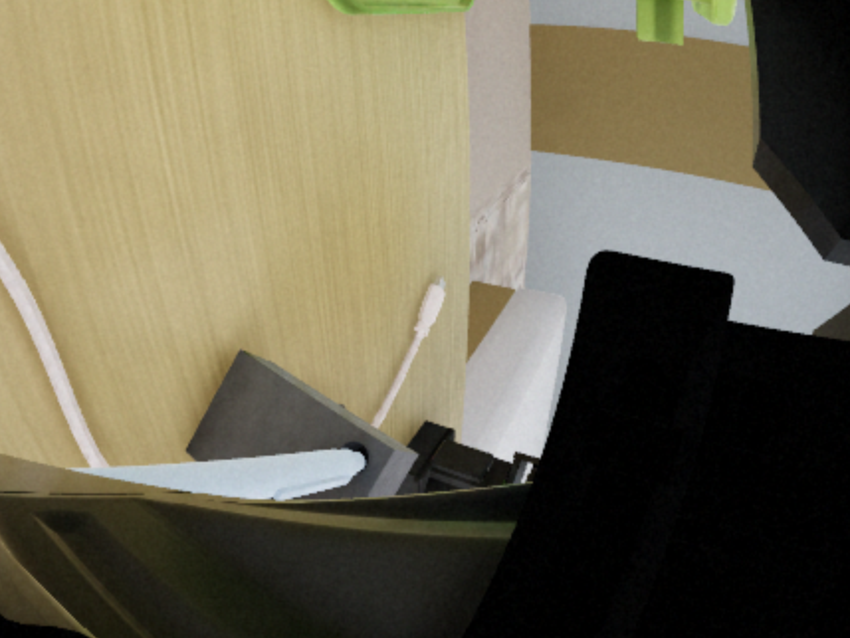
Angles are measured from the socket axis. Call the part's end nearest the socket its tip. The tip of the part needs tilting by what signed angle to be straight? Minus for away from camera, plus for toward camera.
+2°
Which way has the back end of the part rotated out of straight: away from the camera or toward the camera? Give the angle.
Toward the camera, 2°
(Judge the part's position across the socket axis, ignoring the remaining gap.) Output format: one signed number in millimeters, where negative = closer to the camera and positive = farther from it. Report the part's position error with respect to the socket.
-2
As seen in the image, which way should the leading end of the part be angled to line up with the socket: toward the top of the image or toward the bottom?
bottom
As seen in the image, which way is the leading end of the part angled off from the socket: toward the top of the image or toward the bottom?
top
